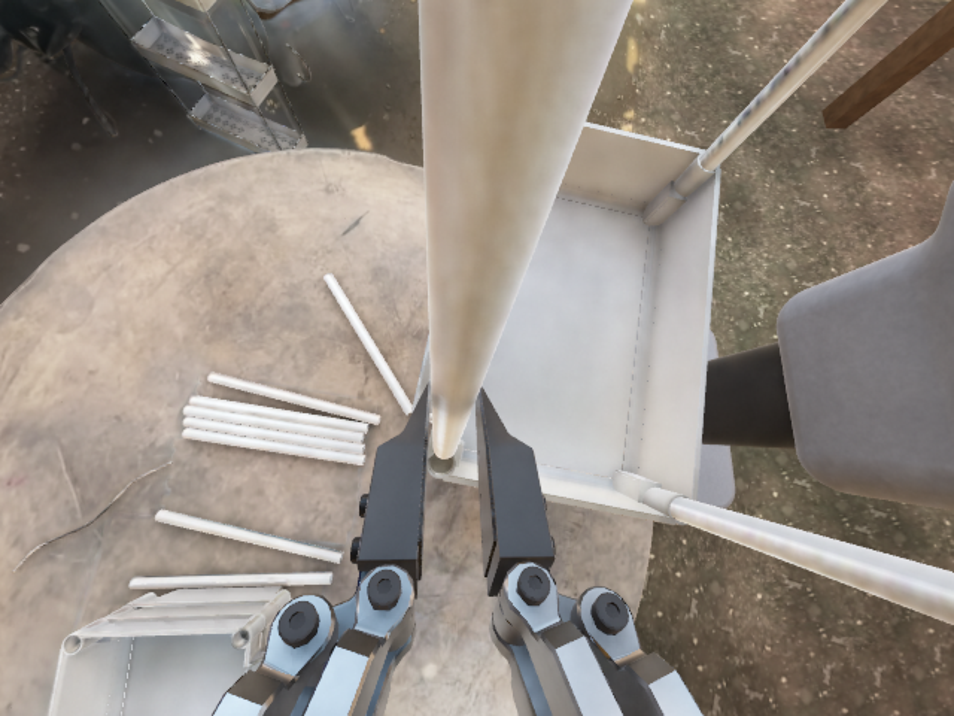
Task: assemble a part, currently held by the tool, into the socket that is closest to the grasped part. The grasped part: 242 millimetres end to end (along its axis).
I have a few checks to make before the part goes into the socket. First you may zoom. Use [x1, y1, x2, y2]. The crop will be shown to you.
[370, 370, 520, 520]
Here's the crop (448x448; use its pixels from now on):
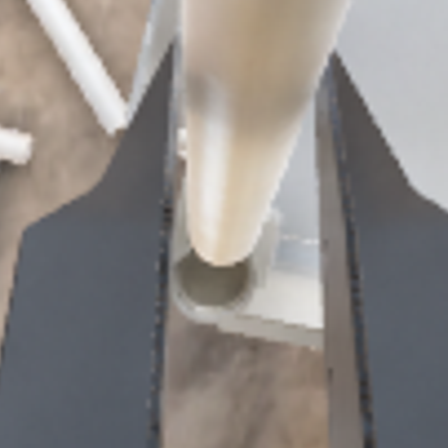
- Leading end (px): (223, 229)
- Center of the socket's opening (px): (212, 277)
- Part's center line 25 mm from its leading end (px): (227, 210)
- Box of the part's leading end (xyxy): [188, 194, 258, 265]
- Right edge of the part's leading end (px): (258, 229)
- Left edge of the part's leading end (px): (188, 229)
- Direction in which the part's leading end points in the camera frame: [-0.10, 0.36, 0.93]
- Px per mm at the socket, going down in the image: 5.1

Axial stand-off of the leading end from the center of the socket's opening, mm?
Hard to tell from nearly end-on: about 0 to 7 mm. A look from the side would help.
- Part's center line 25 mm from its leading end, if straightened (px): (223, 235)
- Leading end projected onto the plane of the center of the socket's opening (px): (223, 229)

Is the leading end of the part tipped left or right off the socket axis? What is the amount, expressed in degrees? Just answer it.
1 deg left

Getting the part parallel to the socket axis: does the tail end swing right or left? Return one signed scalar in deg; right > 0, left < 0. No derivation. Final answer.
-1

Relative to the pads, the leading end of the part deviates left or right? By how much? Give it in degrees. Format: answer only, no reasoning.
0 deg

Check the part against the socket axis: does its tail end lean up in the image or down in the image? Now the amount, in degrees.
10 deg up

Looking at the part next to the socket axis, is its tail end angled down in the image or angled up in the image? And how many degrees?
10 deg up

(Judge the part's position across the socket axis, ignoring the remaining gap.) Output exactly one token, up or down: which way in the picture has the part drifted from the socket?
up

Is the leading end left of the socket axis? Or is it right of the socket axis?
Right

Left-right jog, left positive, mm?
2.2 mm
